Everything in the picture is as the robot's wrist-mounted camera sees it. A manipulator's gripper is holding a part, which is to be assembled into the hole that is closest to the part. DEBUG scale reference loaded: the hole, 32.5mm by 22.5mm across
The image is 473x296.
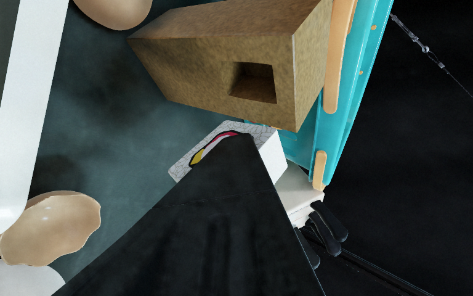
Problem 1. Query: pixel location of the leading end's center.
(255, 141)
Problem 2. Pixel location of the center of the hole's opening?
(246, 82)
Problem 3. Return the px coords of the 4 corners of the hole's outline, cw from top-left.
(214, 60), (271, 63), (277, 104), (228, 95)
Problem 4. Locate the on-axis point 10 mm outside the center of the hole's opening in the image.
(235, 94)
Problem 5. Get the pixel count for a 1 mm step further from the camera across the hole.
1.4
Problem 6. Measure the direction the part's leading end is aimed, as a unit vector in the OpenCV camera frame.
[0.64, -0.64, 0.43]
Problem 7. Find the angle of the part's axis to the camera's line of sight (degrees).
59
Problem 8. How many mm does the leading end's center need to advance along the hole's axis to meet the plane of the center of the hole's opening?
25.1 mm
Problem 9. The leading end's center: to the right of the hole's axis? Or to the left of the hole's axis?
Right
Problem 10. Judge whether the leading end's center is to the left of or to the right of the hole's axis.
Right
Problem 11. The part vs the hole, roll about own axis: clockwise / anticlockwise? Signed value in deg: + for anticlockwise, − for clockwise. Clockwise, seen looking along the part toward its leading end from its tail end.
+13
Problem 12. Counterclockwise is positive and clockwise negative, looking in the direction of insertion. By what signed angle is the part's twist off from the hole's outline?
+13°
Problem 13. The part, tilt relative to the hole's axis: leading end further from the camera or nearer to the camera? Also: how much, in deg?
1° further
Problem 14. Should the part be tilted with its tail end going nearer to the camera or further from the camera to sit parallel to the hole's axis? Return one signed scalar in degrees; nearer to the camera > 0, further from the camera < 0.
-1
